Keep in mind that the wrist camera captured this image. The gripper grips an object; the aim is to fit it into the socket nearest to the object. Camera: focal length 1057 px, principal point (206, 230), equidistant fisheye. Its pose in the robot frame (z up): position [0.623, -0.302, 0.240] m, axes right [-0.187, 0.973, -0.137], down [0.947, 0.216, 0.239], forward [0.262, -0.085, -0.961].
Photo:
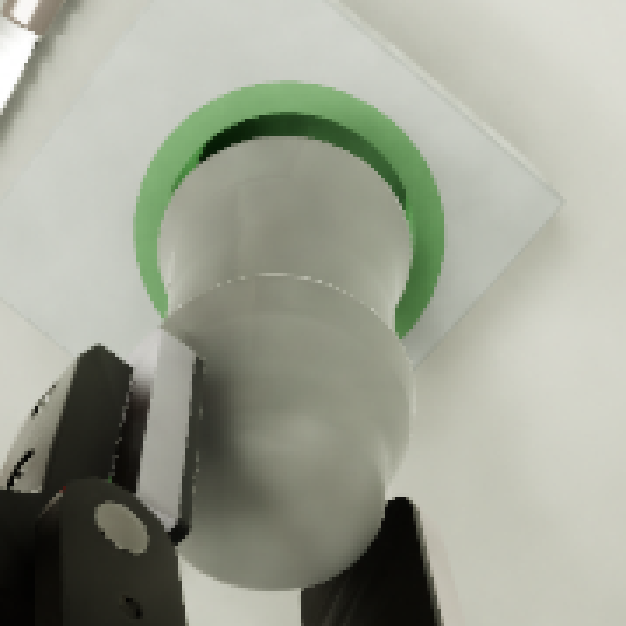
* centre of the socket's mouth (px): (288, 238)
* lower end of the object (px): (284, 251)
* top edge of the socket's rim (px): (290, 112)
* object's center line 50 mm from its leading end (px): (274, 420)
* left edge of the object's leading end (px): (159, 249)
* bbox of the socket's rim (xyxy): [164, 113, 414, 356]
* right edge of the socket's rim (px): (414, 242)
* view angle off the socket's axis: 14.7°
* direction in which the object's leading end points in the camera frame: [0.09, -0.44, 0.89]

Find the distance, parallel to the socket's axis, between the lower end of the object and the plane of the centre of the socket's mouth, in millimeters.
Unclear when looking along the axis: roughly 1 to 22 mm. A side view would help.
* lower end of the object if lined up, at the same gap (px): (283, 255)
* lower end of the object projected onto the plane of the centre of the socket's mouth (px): (288, 234)

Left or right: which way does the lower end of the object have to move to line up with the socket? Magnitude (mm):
0 mm

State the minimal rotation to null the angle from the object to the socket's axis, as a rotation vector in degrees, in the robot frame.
[5, -12, 0]

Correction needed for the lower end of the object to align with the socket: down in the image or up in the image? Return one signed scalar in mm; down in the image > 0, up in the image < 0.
1

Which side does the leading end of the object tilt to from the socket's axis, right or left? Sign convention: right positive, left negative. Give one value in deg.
-2.4

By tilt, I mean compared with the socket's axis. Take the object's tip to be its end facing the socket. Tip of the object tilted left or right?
Left

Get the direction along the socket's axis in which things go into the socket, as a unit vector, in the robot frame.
[0.00, 0.00, -1.00]

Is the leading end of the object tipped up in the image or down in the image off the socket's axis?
up
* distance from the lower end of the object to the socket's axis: 1 mm
